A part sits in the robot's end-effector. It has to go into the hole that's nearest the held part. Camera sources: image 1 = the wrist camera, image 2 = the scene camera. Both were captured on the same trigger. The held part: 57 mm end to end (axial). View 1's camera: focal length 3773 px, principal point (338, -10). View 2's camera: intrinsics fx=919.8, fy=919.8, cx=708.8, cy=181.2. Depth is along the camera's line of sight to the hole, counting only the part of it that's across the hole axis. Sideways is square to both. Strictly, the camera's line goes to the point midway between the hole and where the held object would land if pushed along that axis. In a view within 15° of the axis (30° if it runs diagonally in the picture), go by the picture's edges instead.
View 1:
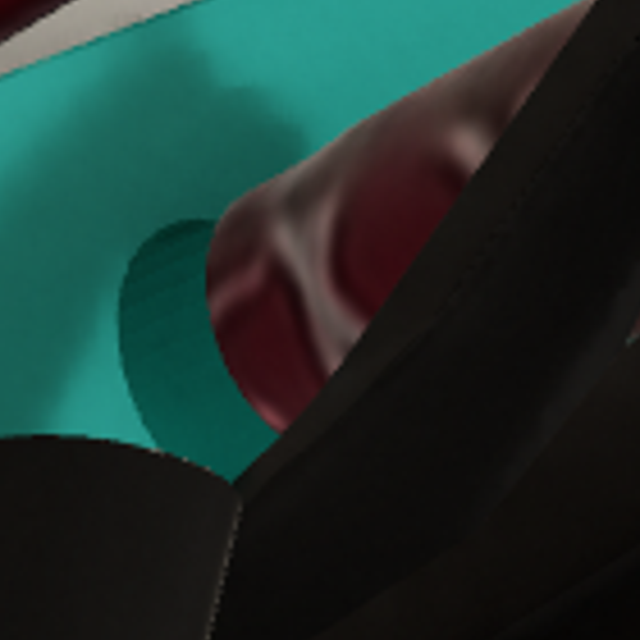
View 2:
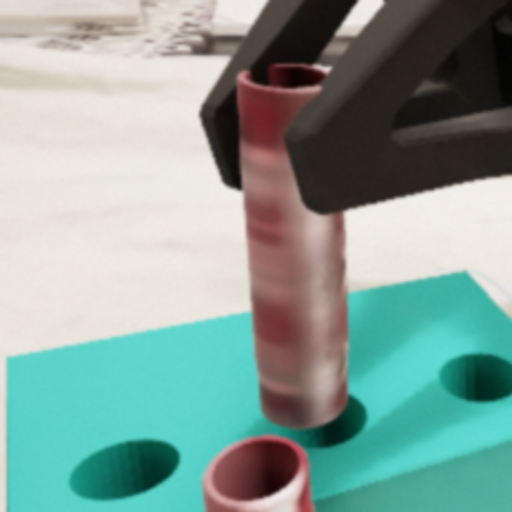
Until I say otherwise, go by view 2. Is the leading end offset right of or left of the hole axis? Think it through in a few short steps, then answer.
Leading end at (304, 404), hole at (321, 418)
Gap along the axis ≈ 3.9 mm
Pushed straight in, it lands at (306, 423)
Its miss has a component of 15.6 px left
Scale that way ≈ 6.45 px/mm
Offset = 15.6 / 6.45 = 2.4 mm
=> left
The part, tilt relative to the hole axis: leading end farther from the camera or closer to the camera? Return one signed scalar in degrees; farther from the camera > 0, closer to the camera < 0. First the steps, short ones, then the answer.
If it were straight, the part would be seen about 57° from end-on
It's seen about 55° from end-on
Its rear end leans 57 - 55 = 2° closer to the camera, so its leading end points farther from the camera
=> 2
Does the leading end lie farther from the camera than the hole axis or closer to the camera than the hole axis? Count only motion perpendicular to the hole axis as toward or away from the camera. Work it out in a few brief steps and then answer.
View 2: leading end at (304, 404), hole at (321, 418)
View 1: leading end at (304, 325), hole at (234, 367)
Let g be the gap along the axis, d the offset away from view 2's camera, and s the offset to the right in view 2
s ≈ -2.4 mm
In view 2 it looks 2.7 mm out along the axis: 0.83 g + 0.56 d = 2.7
In view 1 it looks -0.6 mm across the axis (down is positive): 0.99 d - 0.17 s = -0.6
Solving: g = 3.9 mm, d = -1.0 mm
=> closer
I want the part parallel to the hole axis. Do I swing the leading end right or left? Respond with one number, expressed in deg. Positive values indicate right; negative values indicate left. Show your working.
Leading end at (304, 404)
50 mm back along its center line: (289, 121)
If it were straight, that would be at (285, 119)
The difference has a component of 3.8 px right
At about 7.4 px/mm, that's 3.8 / 7.4 = 0.5 mm
Its rear end leans asin(0.5 / 50) = 1° that way, so its leading end points left
=> 1
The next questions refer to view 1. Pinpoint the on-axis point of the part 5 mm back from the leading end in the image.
(358, 299)
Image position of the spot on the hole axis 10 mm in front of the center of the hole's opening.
(342, 321)
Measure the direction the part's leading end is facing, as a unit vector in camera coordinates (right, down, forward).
[-0.58, 0.34, 0.74]
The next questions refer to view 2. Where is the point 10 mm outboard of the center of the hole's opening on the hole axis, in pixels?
(318, 367)
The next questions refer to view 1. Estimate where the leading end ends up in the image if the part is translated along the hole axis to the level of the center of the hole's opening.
(263, 343)
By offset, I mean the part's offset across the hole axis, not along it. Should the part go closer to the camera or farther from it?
Closer
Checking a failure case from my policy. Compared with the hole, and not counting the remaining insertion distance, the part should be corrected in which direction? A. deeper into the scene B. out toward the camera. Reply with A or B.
B
